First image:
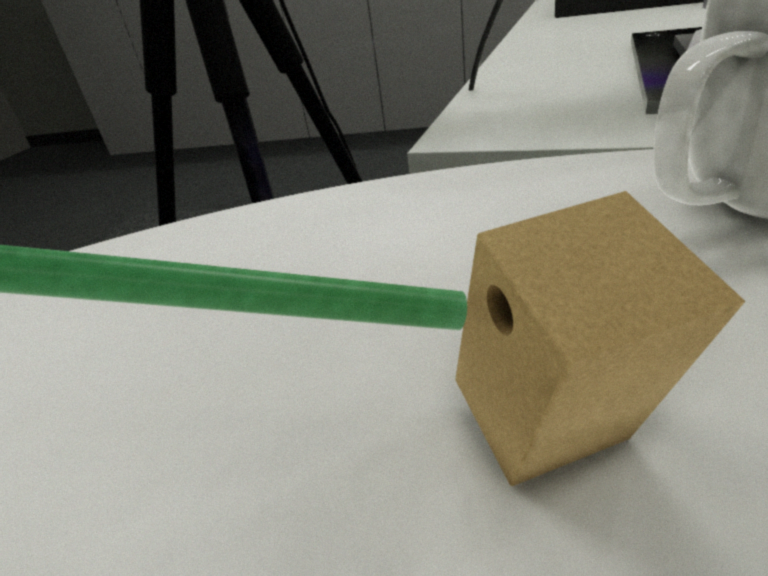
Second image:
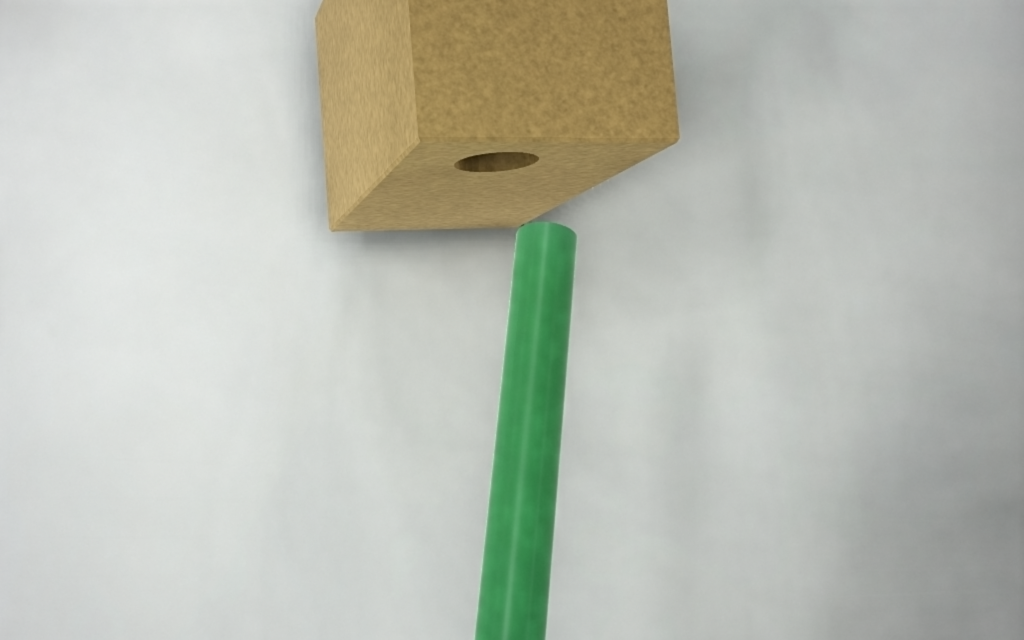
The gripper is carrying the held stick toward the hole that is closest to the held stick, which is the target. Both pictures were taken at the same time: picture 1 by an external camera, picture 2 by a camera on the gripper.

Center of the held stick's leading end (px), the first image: (459, 310)
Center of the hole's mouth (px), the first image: (499, 310)
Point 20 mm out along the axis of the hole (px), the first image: (416, 336)
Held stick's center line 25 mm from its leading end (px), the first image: (337, 300)
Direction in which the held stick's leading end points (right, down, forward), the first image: [0.97, 0.09, 0.20]
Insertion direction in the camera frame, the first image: [0.94, -0.28, 0.19]
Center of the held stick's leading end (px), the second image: (547, 236)
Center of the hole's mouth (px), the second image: (496, 162)
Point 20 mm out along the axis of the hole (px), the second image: (507, 306)
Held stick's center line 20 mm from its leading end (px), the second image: (532, 380)
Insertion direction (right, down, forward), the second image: [-0.08, -0.99, 0.07]
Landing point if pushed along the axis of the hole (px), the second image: (539, 146)
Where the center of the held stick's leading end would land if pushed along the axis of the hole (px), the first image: (512, 293)
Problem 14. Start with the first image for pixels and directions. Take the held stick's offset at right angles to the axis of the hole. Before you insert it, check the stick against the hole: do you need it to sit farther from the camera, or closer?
Farther
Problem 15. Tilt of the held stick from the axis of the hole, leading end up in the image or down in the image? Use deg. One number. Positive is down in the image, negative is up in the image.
21
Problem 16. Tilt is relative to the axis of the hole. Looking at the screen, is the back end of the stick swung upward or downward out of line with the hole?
upward
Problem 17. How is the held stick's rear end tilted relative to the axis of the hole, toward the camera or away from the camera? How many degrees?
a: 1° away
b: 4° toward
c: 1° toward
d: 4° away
b
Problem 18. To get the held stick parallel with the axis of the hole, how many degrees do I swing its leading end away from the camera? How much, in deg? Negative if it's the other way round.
-4
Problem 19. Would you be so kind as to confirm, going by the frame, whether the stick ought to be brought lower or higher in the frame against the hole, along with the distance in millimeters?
Lower, 2 mm
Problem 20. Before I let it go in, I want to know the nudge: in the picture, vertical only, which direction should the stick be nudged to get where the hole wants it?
Down
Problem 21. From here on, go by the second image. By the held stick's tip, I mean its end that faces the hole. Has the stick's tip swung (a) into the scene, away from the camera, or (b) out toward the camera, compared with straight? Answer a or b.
a
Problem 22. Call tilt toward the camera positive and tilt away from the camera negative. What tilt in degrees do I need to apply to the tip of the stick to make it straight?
+19°
